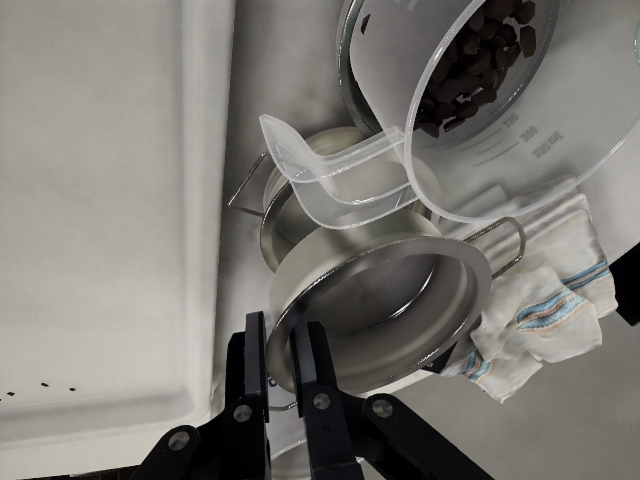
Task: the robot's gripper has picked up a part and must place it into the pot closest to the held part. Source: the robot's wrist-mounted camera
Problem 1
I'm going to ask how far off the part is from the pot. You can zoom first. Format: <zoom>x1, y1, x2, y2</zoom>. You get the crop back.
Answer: <zoom>170, 50, 560, 440</zoom>
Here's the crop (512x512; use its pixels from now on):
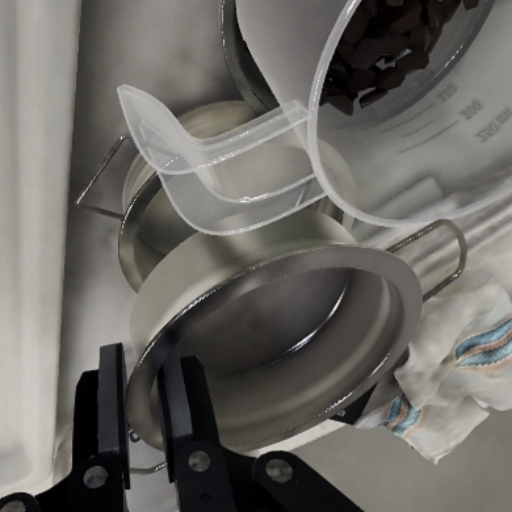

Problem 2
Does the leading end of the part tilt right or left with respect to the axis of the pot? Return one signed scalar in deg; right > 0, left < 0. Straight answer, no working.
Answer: -5

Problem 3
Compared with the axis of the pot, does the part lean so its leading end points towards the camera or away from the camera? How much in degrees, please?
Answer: 0 deg

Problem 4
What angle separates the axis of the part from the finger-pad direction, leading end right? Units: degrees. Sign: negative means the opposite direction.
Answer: -9

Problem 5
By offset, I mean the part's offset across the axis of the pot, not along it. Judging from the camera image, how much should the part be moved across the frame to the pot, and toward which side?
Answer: 8.2 mm toward the right

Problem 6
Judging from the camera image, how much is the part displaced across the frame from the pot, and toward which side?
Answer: 8.2 mm toward the left

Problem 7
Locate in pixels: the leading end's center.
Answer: (245, 302)

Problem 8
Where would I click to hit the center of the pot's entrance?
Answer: (241, 239)

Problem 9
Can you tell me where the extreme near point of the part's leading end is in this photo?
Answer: (208, 222)

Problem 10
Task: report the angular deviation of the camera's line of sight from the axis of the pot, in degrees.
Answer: 46 deg

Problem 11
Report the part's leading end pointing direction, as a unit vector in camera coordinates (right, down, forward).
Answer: [-0.31, -0.63, 0.72]

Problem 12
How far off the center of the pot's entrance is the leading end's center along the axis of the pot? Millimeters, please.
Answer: 30.5 mm

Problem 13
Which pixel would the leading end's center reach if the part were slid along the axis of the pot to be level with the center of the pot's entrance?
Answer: (222, 245)

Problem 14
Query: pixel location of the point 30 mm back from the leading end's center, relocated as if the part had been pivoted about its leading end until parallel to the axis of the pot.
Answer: (274, 373)
